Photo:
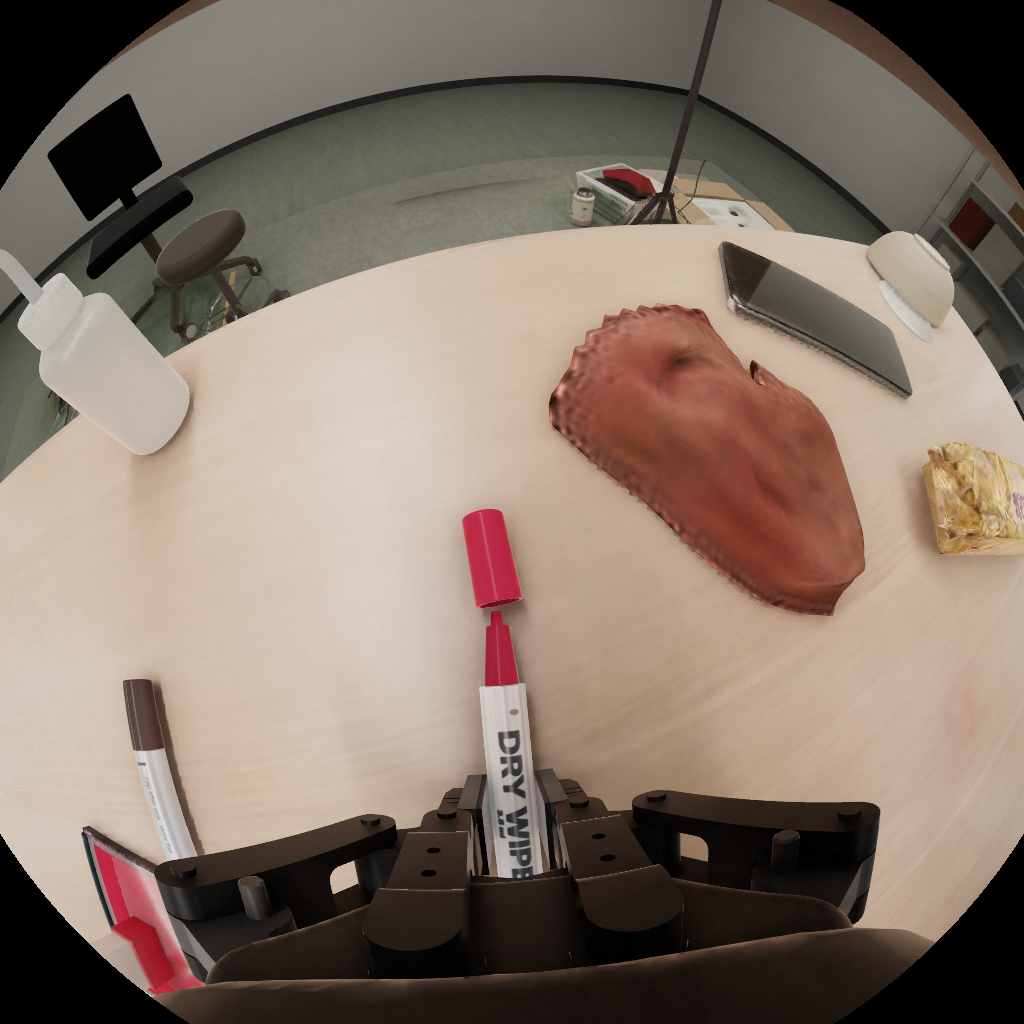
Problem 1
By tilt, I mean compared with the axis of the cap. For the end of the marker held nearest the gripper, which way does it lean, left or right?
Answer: left

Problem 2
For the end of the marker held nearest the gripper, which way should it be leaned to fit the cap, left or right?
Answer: right

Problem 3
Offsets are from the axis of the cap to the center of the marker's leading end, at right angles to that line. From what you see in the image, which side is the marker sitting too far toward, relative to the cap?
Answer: The left
